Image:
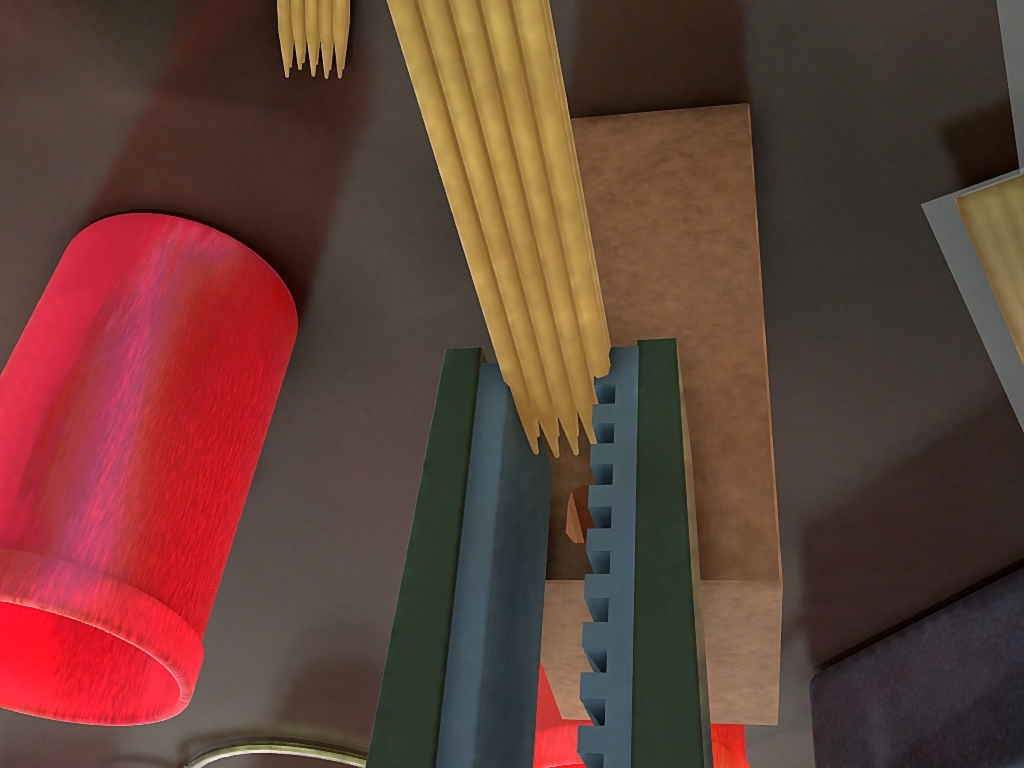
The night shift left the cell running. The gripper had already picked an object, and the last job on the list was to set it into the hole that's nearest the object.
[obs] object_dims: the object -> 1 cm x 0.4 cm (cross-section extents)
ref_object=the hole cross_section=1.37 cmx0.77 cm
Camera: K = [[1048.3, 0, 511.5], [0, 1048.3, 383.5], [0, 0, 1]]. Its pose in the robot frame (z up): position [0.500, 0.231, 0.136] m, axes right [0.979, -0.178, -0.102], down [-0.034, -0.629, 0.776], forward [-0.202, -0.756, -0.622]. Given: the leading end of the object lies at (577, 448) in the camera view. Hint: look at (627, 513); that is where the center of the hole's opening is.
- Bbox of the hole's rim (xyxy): [564, 483, 689, 543]
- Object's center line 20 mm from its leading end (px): (545, 315)
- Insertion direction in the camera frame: [0.18, 0.63, 0.76]
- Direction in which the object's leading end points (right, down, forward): [0.19, 0.63, 0.76]
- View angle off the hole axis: 33°
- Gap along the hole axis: 13.9 mm
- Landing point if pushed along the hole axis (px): (593, 520)
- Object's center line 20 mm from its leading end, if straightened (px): (547, 314)
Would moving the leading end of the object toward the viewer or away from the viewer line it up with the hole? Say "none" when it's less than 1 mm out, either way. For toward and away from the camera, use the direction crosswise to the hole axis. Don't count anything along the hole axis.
none
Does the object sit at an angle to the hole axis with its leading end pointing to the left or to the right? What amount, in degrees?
Right, 1°
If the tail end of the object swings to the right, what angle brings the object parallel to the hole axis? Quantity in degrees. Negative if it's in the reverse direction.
+1
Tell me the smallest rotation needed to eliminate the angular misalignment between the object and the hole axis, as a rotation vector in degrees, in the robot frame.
[0, 0, -1]
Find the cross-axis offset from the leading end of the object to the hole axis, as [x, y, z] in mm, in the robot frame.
[3.7, 0.0, -0.9]
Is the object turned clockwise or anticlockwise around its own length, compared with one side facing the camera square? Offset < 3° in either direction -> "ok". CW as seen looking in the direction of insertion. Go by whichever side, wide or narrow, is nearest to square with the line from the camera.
Clockwise
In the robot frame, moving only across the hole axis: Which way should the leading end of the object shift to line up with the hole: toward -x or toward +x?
+x
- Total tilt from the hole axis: 1°
